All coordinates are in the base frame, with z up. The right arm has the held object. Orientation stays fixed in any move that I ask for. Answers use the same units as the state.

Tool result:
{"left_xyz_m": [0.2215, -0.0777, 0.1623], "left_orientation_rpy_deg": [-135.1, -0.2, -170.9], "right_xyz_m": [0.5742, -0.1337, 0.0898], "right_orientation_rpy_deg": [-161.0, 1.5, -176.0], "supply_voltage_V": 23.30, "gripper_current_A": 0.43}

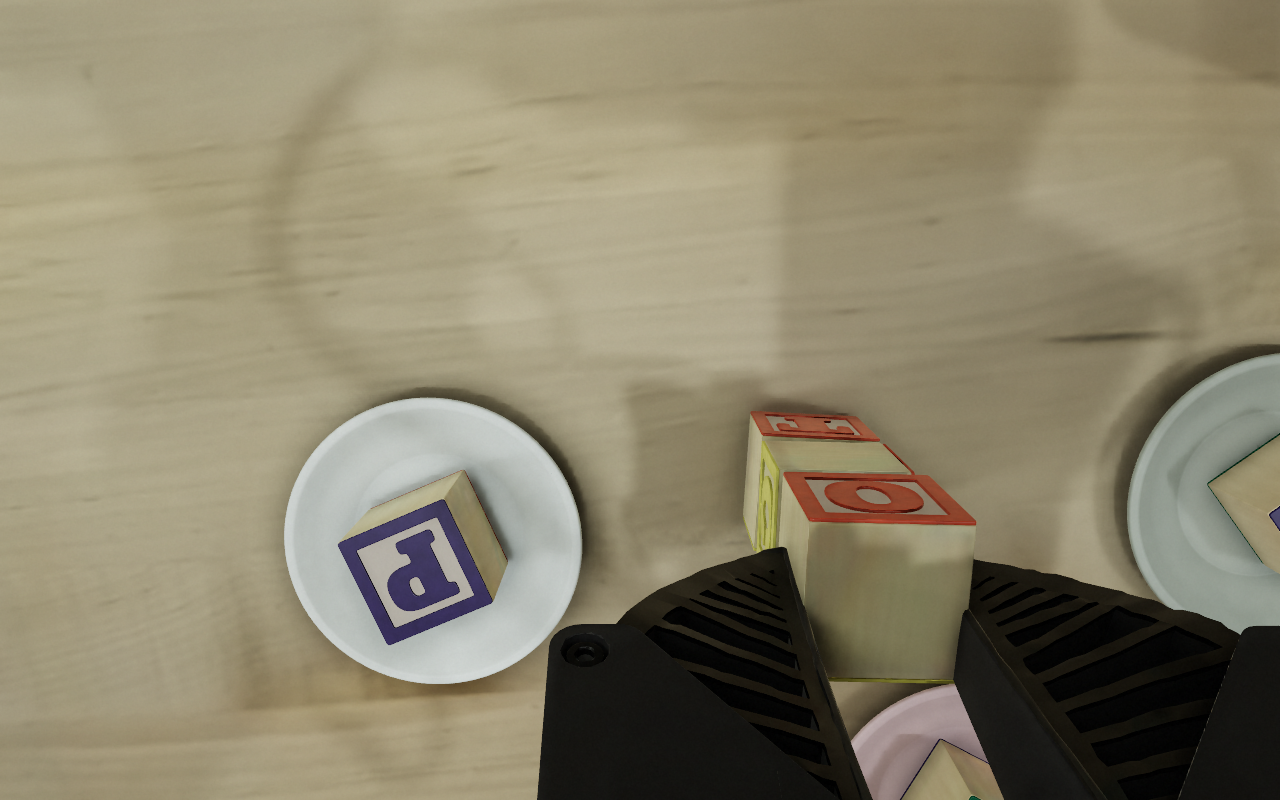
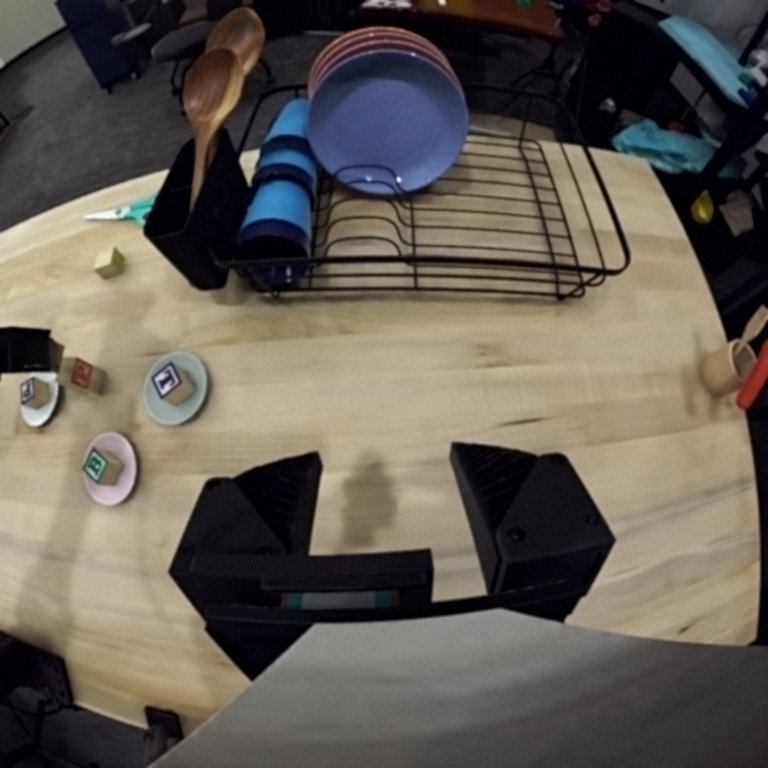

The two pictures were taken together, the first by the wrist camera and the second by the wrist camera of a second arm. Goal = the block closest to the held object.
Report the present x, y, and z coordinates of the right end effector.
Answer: [0.5742, -0.1337, 0.0898]
